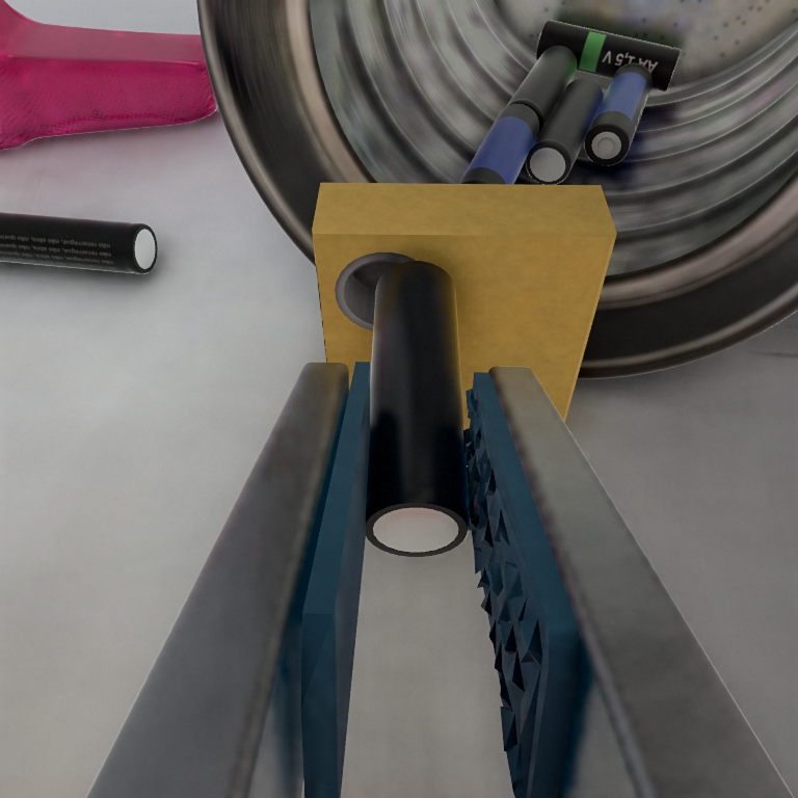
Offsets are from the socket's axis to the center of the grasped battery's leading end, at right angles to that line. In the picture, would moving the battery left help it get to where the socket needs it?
Yes
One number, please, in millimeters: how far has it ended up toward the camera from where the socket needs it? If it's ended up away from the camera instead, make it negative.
+2.9 mm
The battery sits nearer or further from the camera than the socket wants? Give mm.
Nearer, 2.9 mm.
